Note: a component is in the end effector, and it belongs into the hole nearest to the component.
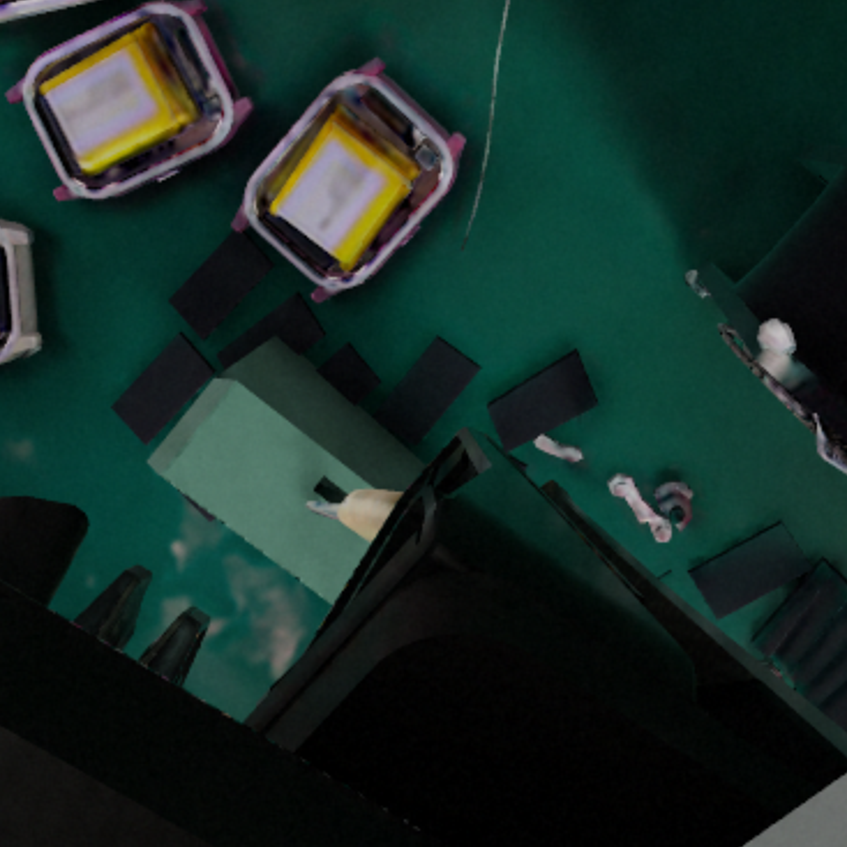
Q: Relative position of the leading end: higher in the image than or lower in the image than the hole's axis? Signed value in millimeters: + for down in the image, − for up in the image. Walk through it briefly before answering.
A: Leading end at (312, 507), hole at (333, 495)
Gap along the axis ≈ 1.5 mm
Pushed straight in, it lands at (311, 506)
Its miss has a component of 11.2 px down in the image
Scale that way ≈ 5.66 px/mm
Offset = 11.2 / 5.66 = 2.0 mm
So: 2.0
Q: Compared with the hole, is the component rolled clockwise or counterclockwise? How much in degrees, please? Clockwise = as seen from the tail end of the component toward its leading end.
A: Counterclockwise, 2°
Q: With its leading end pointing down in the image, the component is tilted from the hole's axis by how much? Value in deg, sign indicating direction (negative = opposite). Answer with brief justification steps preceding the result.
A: Leading end at (312, 507)
30 mm back along its center line: (356, 516)
If it were straight, that would be at (349, 528)
The difference has a component of 11.7 px up in the image
At about 6.52 px/mm, that's 11.7 / 6.52 = 1.8 mm
Its tail end leans asin(1.8 / 30) = 3° that way, so its leading end points down in the image
So: 3
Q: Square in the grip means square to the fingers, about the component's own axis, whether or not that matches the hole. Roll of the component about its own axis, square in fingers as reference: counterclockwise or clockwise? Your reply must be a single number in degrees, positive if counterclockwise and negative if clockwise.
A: -2
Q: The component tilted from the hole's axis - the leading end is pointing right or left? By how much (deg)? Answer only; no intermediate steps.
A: Left, 2°
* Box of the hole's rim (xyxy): [312, 475, 355, 514]
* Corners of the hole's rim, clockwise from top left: (323, 475), (355, 499), (344, 514), (312, 490)
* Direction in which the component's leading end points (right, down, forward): [-0.36, 0.13, 0.92]
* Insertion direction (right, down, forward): [-0.32, 0.07, 0.94]
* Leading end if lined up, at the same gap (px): (335, 495)
